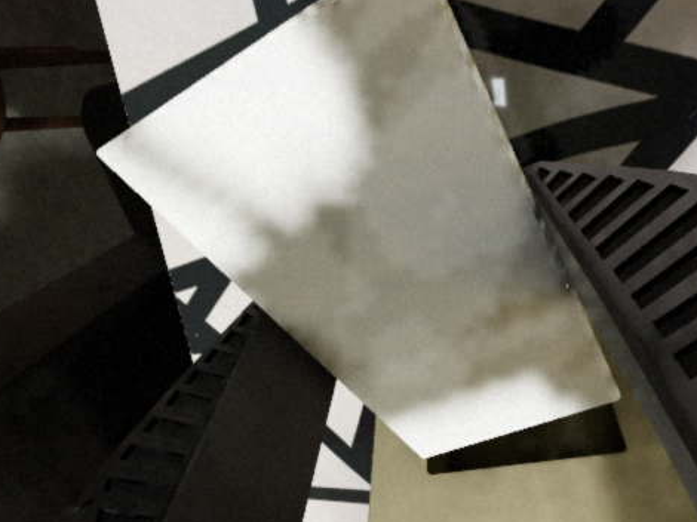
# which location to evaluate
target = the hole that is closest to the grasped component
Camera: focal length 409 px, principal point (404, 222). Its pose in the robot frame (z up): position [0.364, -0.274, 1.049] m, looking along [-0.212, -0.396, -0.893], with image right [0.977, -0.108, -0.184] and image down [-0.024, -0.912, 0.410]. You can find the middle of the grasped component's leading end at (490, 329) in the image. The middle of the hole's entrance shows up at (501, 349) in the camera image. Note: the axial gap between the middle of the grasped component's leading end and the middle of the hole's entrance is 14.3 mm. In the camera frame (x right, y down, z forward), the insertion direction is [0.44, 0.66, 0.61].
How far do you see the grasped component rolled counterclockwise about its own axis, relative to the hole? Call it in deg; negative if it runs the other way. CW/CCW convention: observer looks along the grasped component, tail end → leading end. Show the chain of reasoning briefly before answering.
Across its leading end, its midline runs from (416, 356) to (572, 298)
Matched to the hole, that would run from (416, 349) to (575, 306)
So it's rolled about 7° counterclockwise
Answer: 7
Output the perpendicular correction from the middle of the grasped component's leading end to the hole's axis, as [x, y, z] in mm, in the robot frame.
[-0.5, -0.2, 0.1]
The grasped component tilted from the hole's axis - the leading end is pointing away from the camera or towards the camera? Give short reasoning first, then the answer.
If it were straight, the grasped component would be seen about 34° from end-on
It's seen about 42° from end-on
Its tail end leans 42 - 34 = 8° away from the camera, so its leading end points towards the camera
Answer: Towards
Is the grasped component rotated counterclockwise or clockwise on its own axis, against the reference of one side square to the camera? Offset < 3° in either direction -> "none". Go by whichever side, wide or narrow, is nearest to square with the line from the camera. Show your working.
Across its leading end, its midline runs from (416, 356) to (572, 298)
Square to the camera, that would run from (419, 373) to (561, 284)
So it's rolled about 15° clockwise
Answer: Clockwise
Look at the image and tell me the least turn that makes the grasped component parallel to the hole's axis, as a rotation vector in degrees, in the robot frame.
[6, 3, -3]
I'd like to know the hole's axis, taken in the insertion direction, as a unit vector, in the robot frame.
[0.29, -0.89, -0.35]
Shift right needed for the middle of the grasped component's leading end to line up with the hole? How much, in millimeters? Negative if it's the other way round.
-0.5
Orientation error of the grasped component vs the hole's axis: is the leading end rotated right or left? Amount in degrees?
0°
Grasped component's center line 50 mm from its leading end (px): (423, 226)
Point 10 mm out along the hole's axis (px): (492, 335)
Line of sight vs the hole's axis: 31°
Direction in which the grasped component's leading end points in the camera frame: [0.49, 0.72, 0.50]
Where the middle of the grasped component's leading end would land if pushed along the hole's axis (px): (502, 348)
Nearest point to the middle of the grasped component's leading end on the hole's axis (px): (488, 329)
